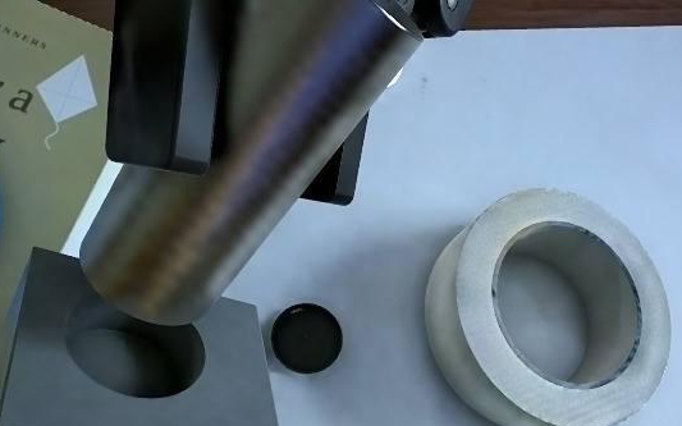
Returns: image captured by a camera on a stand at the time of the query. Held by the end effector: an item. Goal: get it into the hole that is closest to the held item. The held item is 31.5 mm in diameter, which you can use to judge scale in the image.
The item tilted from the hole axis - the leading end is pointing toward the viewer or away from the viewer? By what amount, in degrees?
Away, 1.2°

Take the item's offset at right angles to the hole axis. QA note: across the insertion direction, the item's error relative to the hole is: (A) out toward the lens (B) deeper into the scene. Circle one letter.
B

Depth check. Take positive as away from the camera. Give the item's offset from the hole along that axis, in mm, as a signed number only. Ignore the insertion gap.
+4.5

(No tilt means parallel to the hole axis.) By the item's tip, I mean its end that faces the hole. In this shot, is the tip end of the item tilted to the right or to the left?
It's tilted to the left.

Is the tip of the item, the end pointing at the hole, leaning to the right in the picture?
No

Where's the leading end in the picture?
(152, 271)

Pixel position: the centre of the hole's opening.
(140, 340)

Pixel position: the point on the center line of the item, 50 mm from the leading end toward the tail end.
(264, 103)

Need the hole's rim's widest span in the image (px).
146 px

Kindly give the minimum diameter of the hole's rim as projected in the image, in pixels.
102 px

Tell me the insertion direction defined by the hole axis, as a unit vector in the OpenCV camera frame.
[-0.60, 0.64, 0.48]

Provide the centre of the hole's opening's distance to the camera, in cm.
13.9 cm

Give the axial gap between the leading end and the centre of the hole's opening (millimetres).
17.8 mm

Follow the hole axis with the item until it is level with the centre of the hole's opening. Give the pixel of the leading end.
(125, 319)

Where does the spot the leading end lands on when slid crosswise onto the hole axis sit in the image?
(168, 294)

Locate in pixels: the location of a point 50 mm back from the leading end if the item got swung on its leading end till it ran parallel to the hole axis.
(254, 94)
